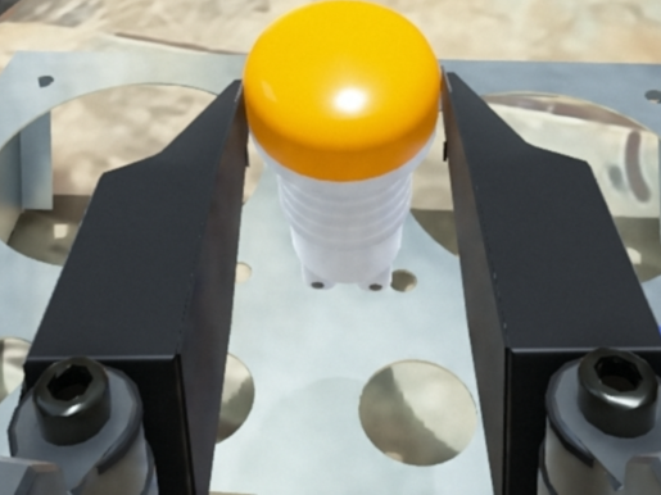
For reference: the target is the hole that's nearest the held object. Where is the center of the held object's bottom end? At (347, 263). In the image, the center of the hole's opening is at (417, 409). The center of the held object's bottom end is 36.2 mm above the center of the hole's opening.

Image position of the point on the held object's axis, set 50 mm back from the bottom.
(340, 54)
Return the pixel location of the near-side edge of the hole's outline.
(419, 466)
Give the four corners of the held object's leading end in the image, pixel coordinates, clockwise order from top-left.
(308, 231), (388, 233), (389, 297), (304, 294)
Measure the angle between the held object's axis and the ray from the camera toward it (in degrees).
31.4°
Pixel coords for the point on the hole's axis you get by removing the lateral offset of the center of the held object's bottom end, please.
(418, 255)
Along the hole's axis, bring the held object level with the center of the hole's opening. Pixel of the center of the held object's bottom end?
(351, 417)
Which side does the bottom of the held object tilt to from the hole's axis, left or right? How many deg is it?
Left, 0.5°
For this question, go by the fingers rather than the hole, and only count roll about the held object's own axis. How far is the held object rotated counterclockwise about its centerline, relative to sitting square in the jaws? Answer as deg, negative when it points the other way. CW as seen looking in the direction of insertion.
-2.7
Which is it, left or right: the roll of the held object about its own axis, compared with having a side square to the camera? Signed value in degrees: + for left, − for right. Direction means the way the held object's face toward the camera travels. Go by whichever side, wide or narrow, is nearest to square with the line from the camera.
3.1
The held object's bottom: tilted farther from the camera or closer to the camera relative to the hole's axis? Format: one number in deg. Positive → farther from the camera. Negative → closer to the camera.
14.2
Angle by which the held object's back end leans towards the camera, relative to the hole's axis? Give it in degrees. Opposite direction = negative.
14.2
